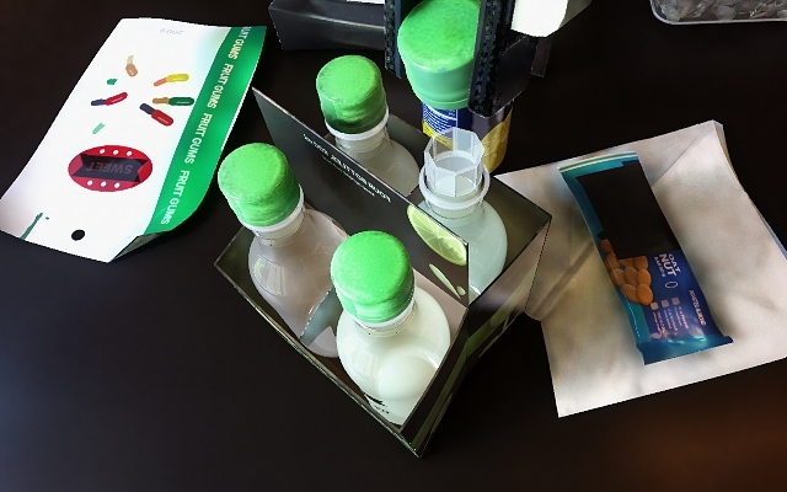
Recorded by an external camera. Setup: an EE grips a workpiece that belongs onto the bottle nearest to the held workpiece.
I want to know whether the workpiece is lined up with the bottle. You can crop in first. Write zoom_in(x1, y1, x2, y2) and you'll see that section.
zoom_in(330, 0, 570, 240)
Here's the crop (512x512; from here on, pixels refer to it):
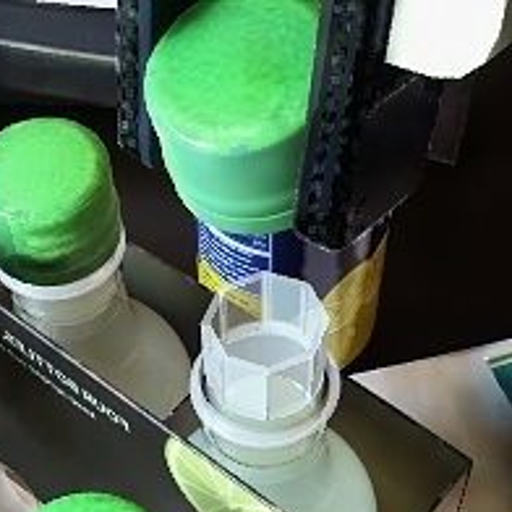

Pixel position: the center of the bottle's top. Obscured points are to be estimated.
(265, 321)

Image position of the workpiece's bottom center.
(266, 151)

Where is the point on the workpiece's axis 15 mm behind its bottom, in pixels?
(245, 76)

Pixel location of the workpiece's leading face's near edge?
(267, 234)

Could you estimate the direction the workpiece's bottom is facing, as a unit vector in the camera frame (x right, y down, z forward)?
[0.28, 0.31, 0.91]

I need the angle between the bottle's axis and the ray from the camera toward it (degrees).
37°

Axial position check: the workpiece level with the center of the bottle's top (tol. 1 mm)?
No

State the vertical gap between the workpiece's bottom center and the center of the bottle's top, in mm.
36.4 mm

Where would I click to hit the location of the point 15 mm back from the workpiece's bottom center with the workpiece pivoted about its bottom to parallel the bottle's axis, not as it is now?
(266, 59)

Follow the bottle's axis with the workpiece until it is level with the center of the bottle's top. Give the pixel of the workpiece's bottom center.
(264, 318)

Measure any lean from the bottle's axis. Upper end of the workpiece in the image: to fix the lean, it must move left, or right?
right

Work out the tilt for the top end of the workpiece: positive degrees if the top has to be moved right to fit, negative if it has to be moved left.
+10°

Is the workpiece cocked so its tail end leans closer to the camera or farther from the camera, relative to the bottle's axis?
Closer

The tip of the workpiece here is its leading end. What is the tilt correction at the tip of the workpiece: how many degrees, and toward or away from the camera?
9° toward the camera

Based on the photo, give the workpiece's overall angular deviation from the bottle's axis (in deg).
13°
